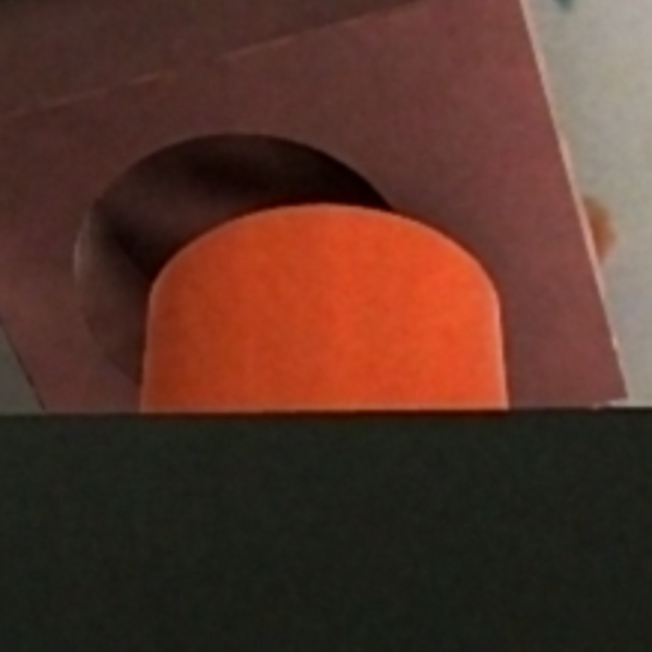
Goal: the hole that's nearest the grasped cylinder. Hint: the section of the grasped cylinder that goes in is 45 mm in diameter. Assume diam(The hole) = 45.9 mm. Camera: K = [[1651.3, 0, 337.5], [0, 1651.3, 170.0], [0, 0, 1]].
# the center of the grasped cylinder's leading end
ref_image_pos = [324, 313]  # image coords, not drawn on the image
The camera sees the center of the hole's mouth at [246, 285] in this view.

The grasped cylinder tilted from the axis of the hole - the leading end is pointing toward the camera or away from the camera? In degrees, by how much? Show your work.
If it were straight, the grasped cylinder would be seen about 36° from end-on
It's seen about 54° from end-on
Its rear end leans 54 - 36 = 18° away from the camera, so its leading end points toward the camera
Answer: toward, 18 degrees

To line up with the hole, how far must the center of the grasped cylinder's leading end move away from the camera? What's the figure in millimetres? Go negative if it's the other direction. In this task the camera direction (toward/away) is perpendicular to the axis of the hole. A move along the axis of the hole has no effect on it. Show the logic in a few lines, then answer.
Leading end at [324, 313], hole at [246, 285]
Gap along the axis ≈ 9.1 mm
Pushed straight in, it lands at [325, 272]
Its miss has a component of 17.9 px toward the camera
Scale that way ≈ 6.31 px/mm
Offset = 17.9 / 6.31 = 2.8 mm
Answer: 2.8
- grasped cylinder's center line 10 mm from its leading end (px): [324, 380]
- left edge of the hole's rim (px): [70, 274]
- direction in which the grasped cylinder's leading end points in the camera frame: [0.00, -0.76, 0.65]
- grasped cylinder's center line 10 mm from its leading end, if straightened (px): [323, 362]
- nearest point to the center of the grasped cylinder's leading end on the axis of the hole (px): [242, 326]
